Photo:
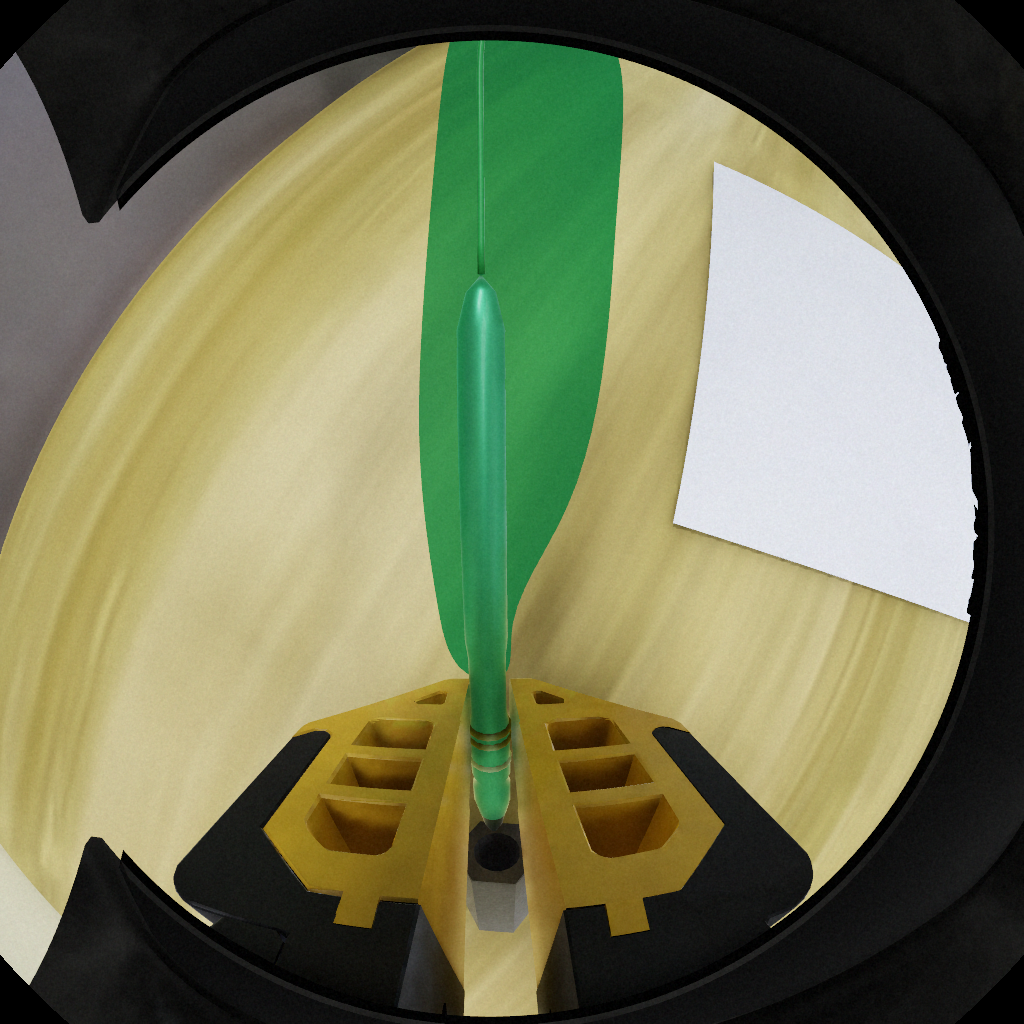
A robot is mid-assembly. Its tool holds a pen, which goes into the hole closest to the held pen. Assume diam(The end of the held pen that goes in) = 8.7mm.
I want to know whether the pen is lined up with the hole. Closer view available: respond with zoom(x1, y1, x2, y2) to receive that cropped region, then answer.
zoom(400, 750, 570, 920)
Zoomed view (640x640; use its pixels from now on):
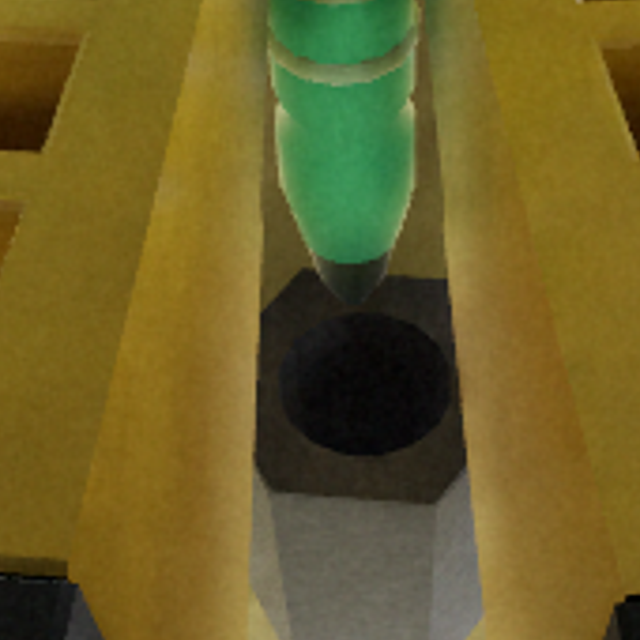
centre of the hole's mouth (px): (364, 383)
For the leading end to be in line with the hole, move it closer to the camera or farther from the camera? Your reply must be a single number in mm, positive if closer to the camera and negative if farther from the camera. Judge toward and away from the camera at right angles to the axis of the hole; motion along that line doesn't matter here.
+4.1
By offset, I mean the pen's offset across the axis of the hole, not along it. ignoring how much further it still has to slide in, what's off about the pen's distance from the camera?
it's too far
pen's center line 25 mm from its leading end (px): (343, 76)
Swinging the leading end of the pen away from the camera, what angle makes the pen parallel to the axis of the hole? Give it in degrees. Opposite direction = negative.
+5.6
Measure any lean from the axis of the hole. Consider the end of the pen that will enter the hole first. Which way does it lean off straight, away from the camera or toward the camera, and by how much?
Toward the camera, 5.6°
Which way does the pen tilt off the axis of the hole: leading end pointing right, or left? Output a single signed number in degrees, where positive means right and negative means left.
+0.4
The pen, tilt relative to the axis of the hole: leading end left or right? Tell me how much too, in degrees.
right, 0.4 degrees
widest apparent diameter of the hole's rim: 175 px
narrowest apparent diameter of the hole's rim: 143 px
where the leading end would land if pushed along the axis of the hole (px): (355, 336)
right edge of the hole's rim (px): (453, 380)
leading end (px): (353, 297)
